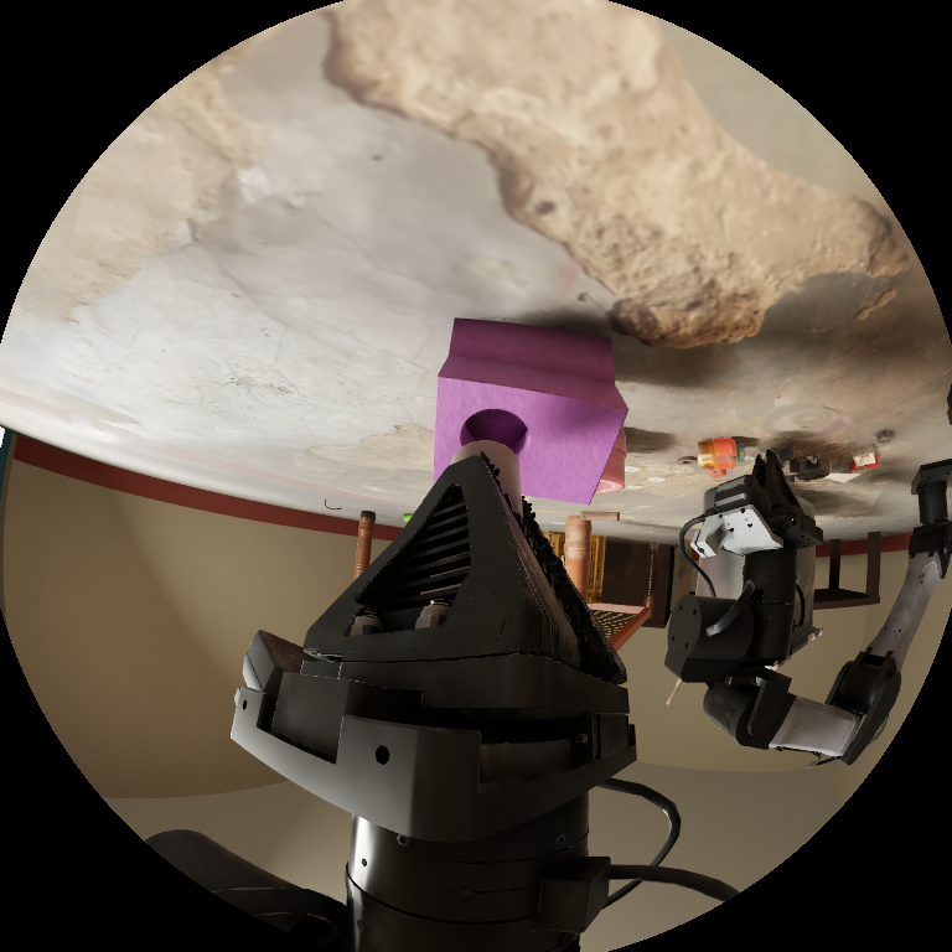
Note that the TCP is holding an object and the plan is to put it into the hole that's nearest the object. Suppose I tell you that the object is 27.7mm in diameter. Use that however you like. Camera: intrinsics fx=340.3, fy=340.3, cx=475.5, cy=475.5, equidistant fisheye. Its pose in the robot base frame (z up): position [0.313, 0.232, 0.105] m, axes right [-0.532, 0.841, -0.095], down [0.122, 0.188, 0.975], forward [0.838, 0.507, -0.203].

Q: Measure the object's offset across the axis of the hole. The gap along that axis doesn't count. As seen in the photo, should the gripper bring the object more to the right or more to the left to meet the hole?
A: It should bring it more to the right.
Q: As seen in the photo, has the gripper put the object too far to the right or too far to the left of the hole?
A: It has put it too far to the left.
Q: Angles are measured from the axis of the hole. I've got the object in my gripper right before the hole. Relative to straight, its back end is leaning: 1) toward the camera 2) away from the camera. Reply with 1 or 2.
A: 2
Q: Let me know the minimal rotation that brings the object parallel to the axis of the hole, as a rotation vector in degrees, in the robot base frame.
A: [6, -4, 2]
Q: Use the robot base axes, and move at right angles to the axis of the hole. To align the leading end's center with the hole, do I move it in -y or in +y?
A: +y
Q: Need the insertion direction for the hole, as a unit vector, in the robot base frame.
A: [0.51, 0.37, -0.78]
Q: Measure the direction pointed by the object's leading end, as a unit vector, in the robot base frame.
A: [0.48, 0.25, -0.84]
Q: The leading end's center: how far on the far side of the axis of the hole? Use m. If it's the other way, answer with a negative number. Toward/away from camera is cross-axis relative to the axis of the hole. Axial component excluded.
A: -0.0004
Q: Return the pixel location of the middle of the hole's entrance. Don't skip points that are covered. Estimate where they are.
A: (494, 439)
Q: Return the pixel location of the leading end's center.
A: (485, 465)
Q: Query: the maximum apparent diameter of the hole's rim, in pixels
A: 70
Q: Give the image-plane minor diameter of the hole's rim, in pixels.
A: 59
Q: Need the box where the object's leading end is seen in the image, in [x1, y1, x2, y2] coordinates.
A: [451, 439, 519, 488]
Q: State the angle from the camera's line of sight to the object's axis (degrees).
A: 43.9
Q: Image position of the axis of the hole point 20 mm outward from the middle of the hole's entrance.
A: (491, 466)
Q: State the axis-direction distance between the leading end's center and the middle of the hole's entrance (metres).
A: 0.0207
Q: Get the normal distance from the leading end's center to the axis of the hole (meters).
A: 0.0027
